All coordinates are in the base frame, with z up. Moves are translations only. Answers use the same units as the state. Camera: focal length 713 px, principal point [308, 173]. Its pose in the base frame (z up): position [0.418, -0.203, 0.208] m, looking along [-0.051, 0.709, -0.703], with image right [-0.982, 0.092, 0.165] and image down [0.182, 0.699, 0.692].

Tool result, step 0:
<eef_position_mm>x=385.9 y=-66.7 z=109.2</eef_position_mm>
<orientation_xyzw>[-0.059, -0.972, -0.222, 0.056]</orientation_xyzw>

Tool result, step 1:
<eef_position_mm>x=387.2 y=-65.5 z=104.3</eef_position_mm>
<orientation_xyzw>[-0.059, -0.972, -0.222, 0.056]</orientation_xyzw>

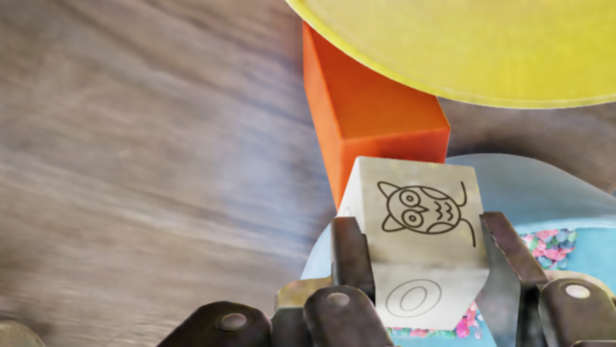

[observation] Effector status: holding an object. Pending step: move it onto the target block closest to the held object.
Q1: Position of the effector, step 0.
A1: x=385.9 y=-66.7 z=109.2
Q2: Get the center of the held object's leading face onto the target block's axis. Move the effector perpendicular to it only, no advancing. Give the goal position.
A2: x=387.4 y=-66.3 z=104.3
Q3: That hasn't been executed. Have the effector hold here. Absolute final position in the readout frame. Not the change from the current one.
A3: x=387.2 y=-65.5 z=104.3
